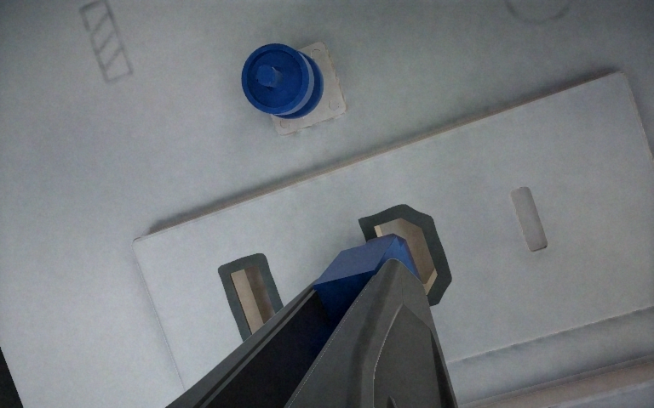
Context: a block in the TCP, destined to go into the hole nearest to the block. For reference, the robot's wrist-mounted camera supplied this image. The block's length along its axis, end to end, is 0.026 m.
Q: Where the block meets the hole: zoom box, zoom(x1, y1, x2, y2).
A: zoom(330, 150, 510, 330)
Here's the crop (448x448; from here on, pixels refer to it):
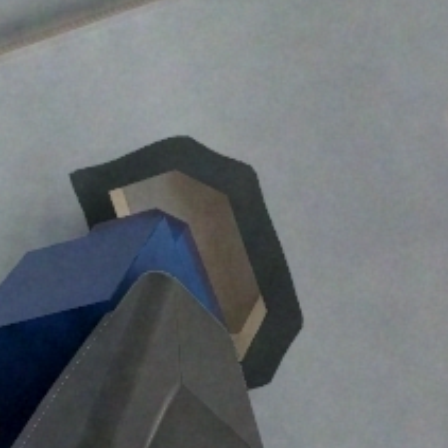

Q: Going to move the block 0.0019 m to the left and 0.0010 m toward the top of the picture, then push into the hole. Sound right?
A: No. That move goes the wrong way. Tilt the block's tail end 11° to the right and 12° toward the top of the picture, pivoting on its leading end. Move the block 0.0019 m to the right and 0.0010 m toward the top of the picture. Then push it straight in.

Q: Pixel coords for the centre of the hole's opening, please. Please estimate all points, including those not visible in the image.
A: (194, 272)

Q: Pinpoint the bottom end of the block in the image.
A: (170, 300)

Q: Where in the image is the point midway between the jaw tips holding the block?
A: (86, 326)

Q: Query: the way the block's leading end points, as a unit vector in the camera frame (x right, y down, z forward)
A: [0.33, -0.31, 0.89]

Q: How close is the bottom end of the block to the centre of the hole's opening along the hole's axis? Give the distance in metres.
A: Hard to tell when looking along the axis: roughly 0.0000 to 0.0130 m. A look from the side would help.

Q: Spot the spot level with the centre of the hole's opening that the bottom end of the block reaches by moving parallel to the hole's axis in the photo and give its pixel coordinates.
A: (173, 283)
